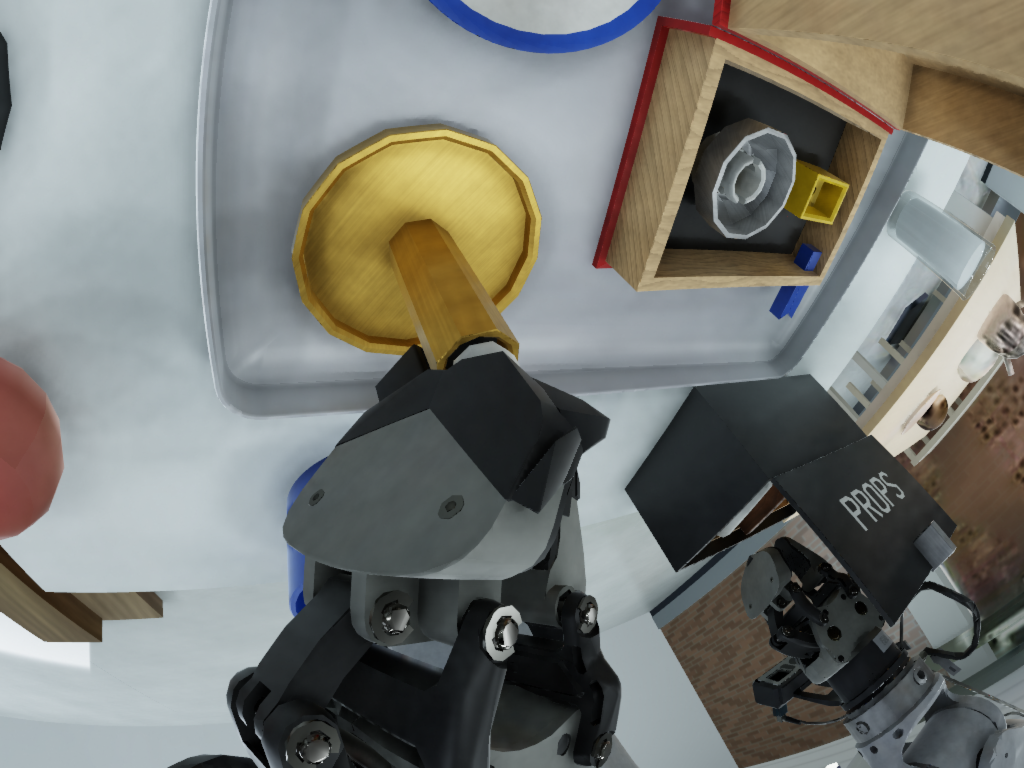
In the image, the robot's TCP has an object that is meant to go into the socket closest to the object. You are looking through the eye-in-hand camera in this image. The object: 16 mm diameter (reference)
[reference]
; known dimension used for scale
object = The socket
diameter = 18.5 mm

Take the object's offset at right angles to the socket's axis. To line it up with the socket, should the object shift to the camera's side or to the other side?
the other side
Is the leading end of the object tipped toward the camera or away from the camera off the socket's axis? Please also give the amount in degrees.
toward, 2 deg
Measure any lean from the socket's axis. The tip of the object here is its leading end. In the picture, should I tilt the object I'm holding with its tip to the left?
Yes
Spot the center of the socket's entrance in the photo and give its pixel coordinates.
(479, 366)
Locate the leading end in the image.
(480, 362)
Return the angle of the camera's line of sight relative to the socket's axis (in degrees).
47 deg
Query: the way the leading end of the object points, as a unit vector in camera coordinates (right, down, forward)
[-0.33, -0.71, 0.62]
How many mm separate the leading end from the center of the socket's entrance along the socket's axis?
3.2 mm
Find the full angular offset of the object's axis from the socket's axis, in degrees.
3 deg
